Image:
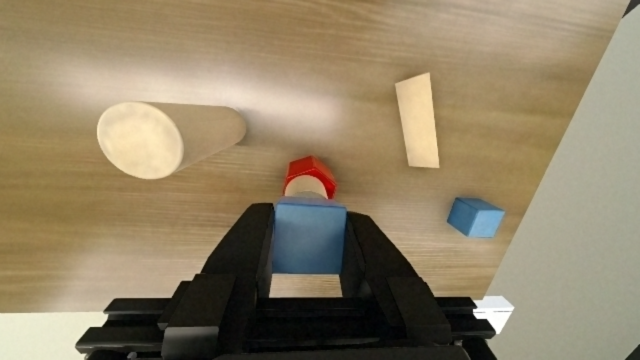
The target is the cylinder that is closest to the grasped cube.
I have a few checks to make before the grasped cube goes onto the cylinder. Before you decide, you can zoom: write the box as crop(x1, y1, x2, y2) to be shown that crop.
crop(220, 170, 380, 330)
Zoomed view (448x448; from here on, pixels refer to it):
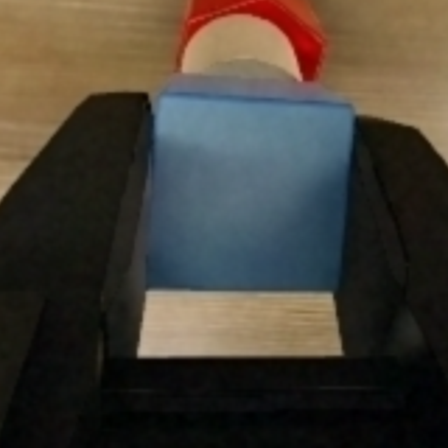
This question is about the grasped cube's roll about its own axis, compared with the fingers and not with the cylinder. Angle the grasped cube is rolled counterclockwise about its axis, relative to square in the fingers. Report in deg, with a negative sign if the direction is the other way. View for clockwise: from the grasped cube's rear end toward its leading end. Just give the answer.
-1
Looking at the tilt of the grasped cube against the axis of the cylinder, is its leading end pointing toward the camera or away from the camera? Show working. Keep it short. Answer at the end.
If it were straight, the grasped cube would be seen about 32° from end-on
It's seen about 14° from end-on
Its rear end leans 32 - 14 = 18° toward the camera, so its leading end points away from the camera
So: Away
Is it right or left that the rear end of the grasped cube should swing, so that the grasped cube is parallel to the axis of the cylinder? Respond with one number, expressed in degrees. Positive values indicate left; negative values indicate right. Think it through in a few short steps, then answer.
Leading end at [241, 148]
20 mm back along its center line: [248, 178]
If it were straight, that would be at [245, 216]
The difference has a component of 5.0 px right
At about 6.33 px/mm, that's 5.0 / 6.33 = 0.8 mm
Its rear end leans asin(0.8 / 20) = 2° that way, so its leading end points left
So: 2
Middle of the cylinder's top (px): [243, 122]
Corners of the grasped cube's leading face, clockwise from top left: [172, 71], [319, 82], [308, 222], [160, 216]
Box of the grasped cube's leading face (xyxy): [160, 71, 319, 222]
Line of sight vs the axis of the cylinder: 30 degrees
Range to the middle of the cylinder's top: 11.6 cm
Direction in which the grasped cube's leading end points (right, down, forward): [-0.12, -0.02, 0.99]
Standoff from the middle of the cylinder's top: 9.6 mm
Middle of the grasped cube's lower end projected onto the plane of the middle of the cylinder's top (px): [239, 123]
